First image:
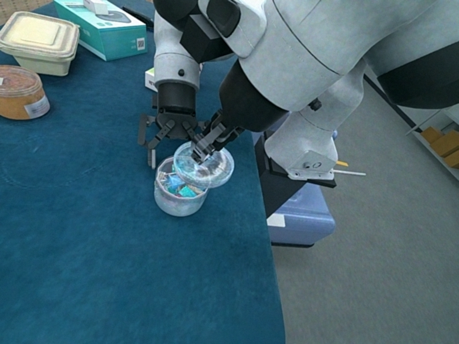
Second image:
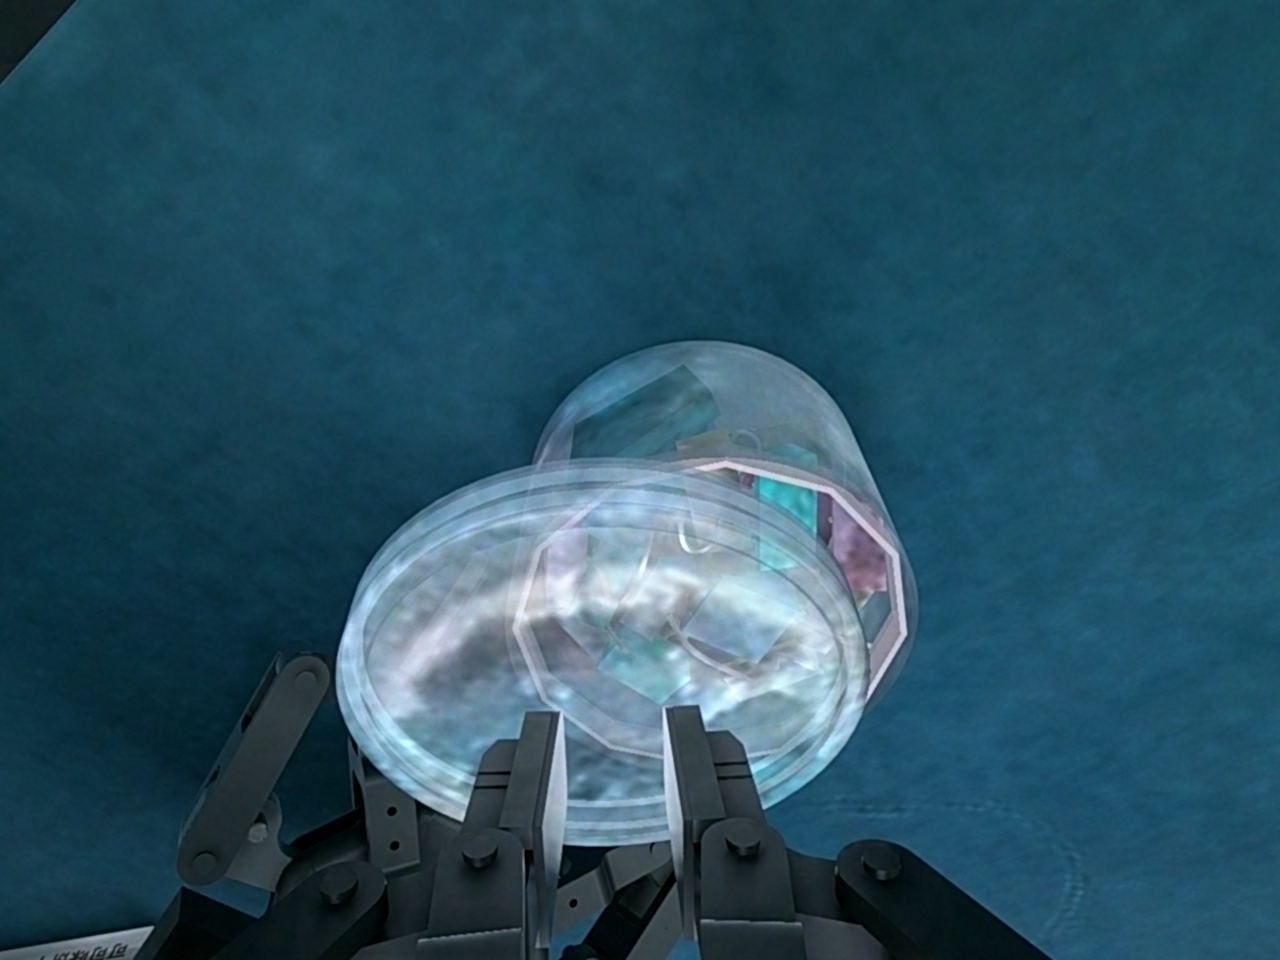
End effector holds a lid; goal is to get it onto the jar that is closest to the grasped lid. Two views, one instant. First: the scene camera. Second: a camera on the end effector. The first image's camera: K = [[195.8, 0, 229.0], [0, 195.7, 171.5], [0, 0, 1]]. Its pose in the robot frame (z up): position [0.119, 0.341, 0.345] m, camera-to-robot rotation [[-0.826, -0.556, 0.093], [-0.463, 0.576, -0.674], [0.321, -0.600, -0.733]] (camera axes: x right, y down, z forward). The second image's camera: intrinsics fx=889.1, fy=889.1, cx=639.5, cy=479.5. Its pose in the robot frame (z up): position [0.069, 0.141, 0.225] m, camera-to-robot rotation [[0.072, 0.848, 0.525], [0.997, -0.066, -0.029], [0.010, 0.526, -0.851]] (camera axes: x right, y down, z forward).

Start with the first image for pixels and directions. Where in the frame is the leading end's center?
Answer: [203, 164]
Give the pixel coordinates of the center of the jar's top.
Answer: [185, 175]
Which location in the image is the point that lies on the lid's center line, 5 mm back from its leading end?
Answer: [204, 162]
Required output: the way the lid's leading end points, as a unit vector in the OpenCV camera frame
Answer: [-0.22, 0.65, 0.73]
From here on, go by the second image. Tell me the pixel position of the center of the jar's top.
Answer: [710, 631]
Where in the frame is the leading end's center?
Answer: [606, 657]
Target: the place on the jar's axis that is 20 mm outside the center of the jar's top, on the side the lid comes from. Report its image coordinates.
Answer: [718, 692]
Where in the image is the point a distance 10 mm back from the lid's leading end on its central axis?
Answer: [606, 697]
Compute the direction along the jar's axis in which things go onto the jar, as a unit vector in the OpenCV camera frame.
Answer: [-0.01, -0.53, 0.85]
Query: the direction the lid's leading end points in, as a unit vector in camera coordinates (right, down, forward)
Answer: [-0.03, -0.62, 0.78]
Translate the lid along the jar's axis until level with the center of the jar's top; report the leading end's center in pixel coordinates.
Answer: [608, 578]
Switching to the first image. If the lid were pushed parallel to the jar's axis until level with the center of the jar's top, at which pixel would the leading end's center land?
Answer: [200, 173]
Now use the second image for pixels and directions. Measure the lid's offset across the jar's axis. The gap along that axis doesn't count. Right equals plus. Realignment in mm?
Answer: 23.2 mm
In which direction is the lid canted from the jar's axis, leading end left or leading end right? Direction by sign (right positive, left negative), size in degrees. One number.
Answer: -1
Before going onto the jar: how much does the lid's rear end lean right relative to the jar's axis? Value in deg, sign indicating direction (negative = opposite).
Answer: 1
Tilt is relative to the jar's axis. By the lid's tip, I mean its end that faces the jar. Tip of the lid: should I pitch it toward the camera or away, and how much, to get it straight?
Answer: Away, 7°
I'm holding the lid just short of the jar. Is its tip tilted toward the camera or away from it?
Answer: Toward the camera.
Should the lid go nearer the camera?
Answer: No
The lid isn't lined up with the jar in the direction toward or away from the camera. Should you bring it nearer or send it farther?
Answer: Farther
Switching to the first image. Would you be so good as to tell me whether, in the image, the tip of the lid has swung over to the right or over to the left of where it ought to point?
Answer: It has swung 6° over to the right.
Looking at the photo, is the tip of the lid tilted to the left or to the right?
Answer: To the right.
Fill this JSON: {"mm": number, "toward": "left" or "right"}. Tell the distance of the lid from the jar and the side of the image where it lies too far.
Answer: {"mm": 25.1, "toward": "right"}
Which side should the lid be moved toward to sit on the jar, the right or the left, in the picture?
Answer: left
